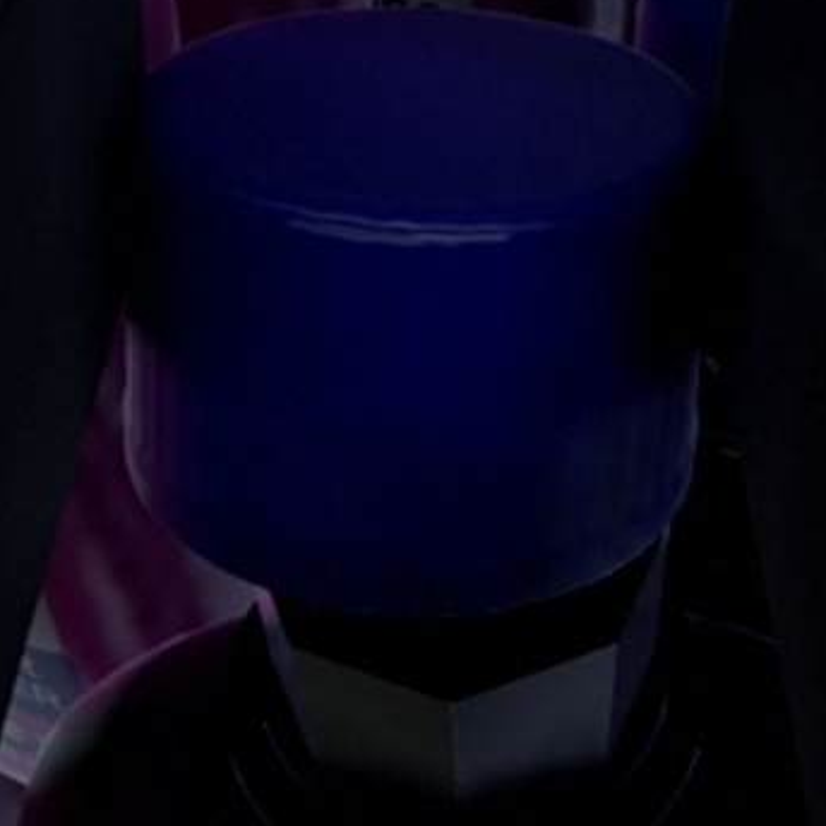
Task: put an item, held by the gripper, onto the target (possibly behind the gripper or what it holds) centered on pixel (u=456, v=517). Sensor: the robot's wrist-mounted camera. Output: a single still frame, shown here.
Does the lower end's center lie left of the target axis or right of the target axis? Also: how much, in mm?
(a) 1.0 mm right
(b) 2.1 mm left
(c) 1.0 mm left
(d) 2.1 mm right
b
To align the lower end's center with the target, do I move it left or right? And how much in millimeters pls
2.1 mm right
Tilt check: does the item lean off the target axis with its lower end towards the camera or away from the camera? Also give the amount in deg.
16° towards
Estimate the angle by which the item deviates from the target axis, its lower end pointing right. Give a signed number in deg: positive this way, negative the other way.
-5
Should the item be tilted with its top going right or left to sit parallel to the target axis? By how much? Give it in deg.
5° left
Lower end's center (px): (409, 439)
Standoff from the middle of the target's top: 7.4 mm
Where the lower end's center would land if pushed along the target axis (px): (416, 524)
